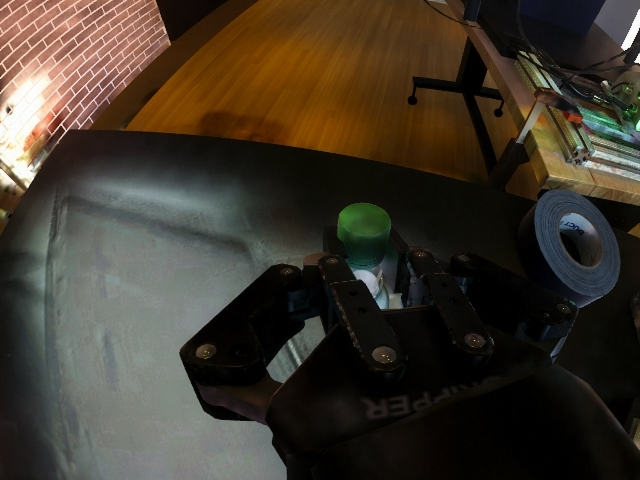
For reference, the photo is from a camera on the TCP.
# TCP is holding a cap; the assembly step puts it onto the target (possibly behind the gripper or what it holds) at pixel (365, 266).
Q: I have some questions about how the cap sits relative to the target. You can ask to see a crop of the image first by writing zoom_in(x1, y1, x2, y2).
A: zoom_in(300, 210, 420, 330)
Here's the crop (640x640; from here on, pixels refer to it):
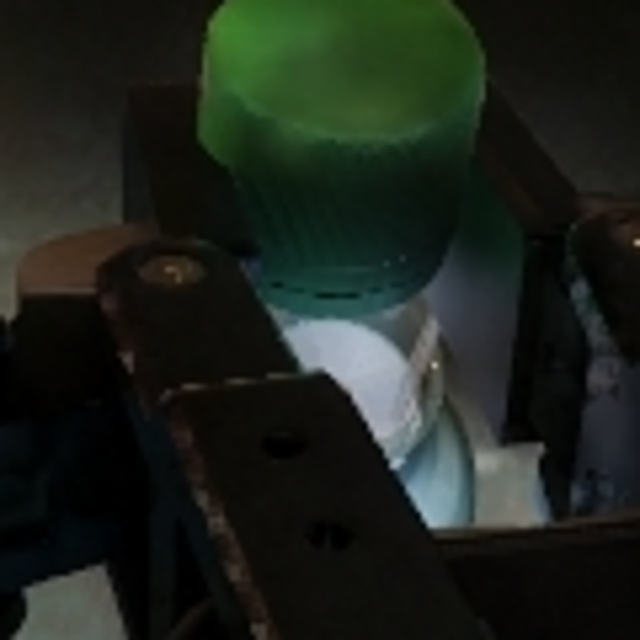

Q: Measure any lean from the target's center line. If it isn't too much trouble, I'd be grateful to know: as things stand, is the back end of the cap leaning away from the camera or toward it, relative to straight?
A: Away

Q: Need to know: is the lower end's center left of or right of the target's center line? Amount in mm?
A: left, 4.3 mm

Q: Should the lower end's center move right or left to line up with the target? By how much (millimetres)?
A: right, 4.3 mm

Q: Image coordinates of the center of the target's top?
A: (350, 303)

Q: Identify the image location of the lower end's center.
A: (323, 221)

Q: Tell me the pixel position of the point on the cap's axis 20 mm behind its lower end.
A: (344, 68)

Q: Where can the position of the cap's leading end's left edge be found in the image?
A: (197, 199)

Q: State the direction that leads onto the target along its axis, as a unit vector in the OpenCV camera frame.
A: [0.05, 0.47, 0.88]

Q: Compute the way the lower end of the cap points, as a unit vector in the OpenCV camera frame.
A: [0.00, 0.70, 0.72]

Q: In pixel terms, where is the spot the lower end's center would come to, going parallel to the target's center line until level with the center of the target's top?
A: (310, 299)

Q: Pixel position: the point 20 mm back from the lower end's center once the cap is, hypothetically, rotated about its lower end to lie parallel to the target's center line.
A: (338, 120)
